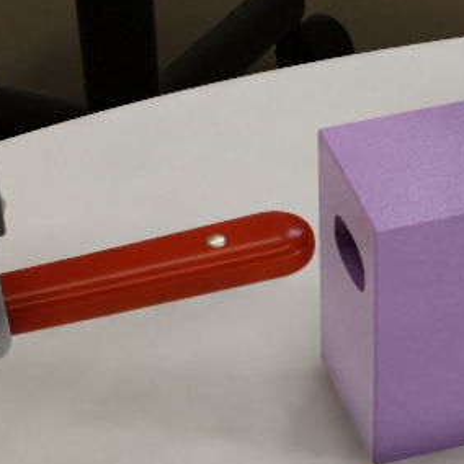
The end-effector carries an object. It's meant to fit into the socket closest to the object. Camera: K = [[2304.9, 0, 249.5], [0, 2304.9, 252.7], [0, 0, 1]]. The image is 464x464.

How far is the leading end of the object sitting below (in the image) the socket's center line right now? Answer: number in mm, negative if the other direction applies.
-5

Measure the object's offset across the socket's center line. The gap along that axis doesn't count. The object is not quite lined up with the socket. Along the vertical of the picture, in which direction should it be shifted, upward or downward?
Downward

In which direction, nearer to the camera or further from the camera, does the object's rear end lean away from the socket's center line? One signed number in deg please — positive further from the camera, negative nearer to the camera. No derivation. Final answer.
2.9

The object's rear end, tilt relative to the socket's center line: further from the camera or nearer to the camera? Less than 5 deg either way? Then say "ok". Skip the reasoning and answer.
ok

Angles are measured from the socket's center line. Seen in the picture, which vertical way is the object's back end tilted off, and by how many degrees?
Down, 2.6°

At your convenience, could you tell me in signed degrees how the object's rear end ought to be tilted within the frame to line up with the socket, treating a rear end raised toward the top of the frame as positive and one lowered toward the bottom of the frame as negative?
+2.6°
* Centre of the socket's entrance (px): [349, 253]
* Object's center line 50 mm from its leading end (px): [72, 296]
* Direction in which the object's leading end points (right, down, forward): [0.96, -0.24, 0.15]

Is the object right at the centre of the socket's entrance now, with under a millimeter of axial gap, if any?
No
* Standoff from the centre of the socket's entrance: 7 mm
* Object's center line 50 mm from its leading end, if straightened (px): [71, 284]
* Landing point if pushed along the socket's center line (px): [346, 227]
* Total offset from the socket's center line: 6 mm
